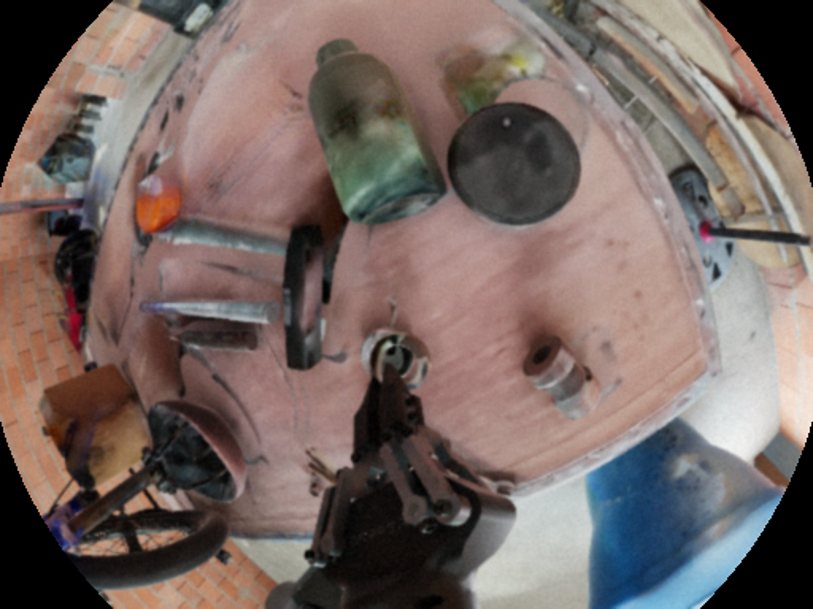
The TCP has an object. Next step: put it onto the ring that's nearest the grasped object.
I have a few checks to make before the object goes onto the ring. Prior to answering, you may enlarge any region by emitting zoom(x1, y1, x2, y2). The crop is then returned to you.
zoom(340, 270, 500, 430)
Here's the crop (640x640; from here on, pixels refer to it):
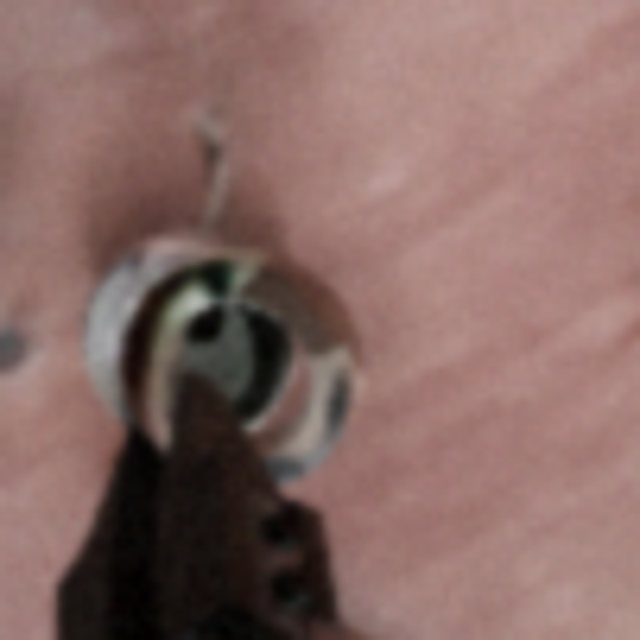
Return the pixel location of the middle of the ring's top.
[181, 352]
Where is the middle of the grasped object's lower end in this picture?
[251, 360]
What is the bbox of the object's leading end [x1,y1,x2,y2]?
[143, 247, 365, 469]
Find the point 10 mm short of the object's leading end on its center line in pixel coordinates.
[233, 378]
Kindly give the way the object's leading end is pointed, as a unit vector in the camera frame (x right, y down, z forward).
[0.27, -0.10, 0.96]
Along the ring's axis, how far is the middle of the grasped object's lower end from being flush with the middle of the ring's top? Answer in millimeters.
5.5 mm
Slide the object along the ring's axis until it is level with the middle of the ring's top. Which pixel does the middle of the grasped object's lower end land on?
[259, 348]
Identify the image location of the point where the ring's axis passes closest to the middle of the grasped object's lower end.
[170, 363]
